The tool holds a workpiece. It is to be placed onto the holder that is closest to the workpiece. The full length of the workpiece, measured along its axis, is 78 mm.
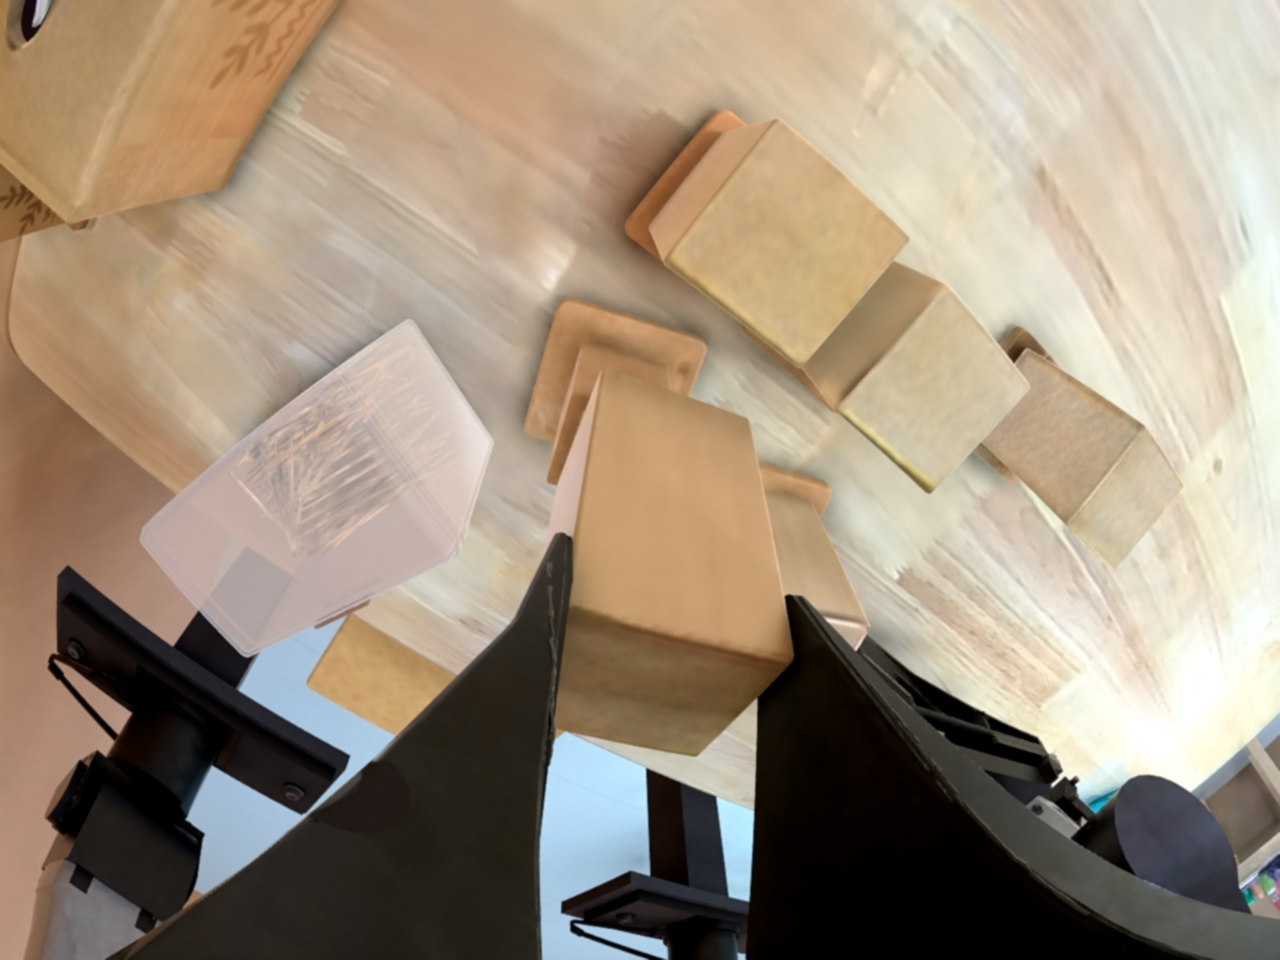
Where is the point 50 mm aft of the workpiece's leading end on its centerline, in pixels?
(646, 588)
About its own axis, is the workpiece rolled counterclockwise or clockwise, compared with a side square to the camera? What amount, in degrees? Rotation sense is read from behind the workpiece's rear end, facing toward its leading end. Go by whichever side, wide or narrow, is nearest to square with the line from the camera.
Clockwise, 20.0 deg
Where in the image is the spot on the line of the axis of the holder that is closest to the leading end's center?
(609, 463)
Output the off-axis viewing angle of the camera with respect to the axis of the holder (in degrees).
26.9 deg
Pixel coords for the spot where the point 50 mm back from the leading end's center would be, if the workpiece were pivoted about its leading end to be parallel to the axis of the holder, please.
(658, 562)
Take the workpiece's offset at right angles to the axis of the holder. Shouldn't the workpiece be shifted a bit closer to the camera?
No
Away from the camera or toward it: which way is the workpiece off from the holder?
toward
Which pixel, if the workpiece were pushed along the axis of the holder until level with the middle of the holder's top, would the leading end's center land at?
(648, 443)
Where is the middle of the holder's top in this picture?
(610, 453)
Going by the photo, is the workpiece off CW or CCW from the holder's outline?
It's off 2.6° CW.
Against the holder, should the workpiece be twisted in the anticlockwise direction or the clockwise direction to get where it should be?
anticlockwise
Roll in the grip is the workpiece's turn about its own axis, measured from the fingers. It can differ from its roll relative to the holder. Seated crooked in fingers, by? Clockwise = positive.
+1.6°
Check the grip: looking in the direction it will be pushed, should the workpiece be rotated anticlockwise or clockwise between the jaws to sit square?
It should be rotated anticlockwise between the jaws.
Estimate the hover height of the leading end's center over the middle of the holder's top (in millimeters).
6.3 mm
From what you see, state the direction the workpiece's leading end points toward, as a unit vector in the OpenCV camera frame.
[0.03, -0.62, 0.79]
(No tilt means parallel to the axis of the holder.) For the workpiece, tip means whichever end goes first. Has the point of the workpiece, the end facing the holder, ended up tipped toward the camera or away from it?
Toward the camera
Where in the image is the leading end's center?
(649, 453)
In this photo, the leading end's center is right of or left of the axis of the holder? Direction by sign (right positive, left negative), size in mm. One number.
11.2
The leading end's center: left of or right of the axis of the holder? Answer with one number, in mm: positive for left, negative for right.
-11.2
